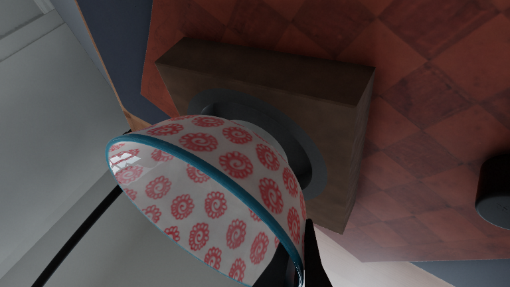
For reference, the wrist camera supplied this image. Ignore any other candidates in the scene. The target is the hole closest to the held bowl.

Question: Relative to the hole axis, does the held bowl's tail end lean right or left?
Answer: left

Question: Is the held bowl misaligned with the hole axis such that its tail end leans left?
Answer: yes

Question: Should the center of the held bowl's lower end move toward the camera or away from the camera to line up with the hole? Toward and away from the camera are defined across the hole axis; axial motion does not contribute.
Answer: away

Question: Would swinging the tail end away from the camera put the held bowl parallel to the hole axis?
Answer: yes

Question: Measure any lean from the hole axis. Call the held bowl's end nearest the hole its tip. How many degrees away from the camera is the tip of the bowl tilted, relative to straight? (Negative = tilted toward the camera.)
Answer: 3°
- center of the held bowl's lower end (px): (252, 150)
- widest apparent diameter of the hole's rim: 129 px
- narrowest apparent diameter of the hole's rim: 66 px
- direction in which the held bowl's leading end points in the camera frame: [0.50, -0.65, 0.57]
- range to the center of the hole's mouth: 20.0 cm
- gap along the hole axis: 4 mm
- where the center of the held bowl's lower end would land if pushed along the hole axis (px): (256, 146)
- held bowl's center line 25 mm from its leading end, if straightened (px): (231, 181)
